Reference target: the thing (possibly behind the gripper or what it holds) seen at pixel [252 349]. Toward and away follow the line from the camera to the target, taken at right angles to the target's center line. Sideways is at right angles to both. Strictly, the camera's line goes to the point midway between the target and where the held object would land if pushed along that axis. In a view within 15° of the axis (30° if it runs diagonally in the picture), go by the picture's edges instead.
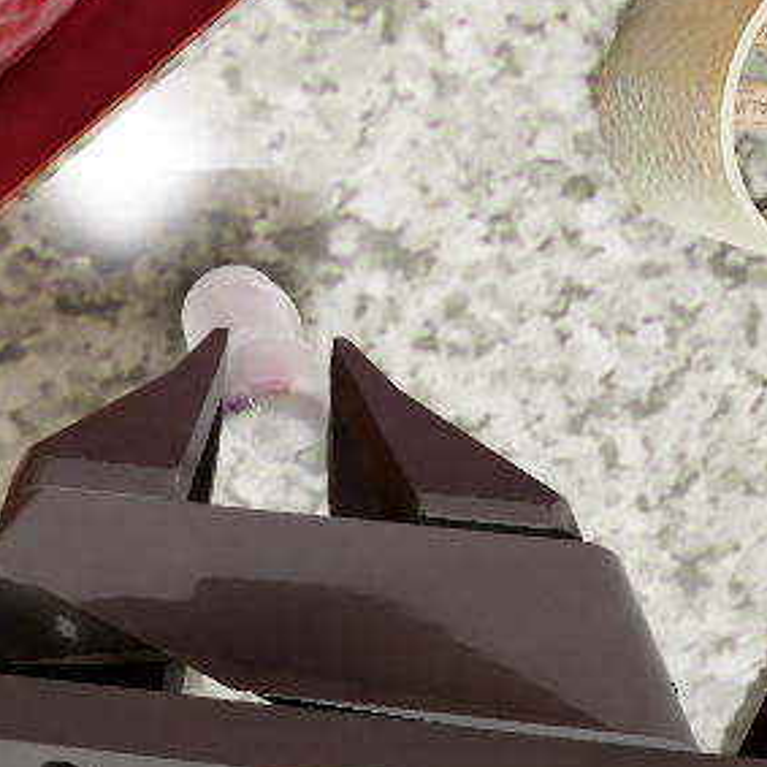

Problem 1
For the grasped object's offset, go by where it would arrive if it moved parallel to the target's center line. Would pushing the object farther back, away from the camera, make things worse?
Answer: No
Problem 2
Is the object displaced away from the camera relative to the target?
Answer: No
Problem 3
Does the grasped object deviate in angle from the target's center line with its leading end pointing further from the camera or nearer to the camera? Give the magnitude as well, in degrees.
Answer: 20 degrees nearer
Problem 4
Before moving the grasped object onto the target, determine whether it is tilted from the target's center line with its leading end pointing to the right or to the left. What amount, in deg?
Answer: 25 degrees right
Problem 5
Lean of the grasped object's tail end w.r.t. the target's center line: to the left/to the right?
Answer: left
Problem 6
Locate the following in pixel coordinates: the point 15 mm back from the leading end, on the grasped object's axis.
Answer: [275, 429]
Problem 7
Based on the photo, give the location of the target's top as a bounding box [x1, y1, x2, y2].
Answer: [218, 315, 286, 382]
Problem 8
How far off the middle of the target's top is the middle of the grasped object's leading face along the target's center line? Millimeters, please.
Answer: 28.0 mm
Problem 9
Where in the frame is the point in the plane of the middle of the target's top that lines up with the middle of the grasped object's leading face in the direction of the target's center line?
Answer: [251, 329]
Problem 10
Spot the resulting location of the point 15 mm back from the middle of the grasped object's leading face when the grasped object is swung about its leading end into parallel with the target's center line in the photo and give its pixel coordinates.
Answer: [293, 398]
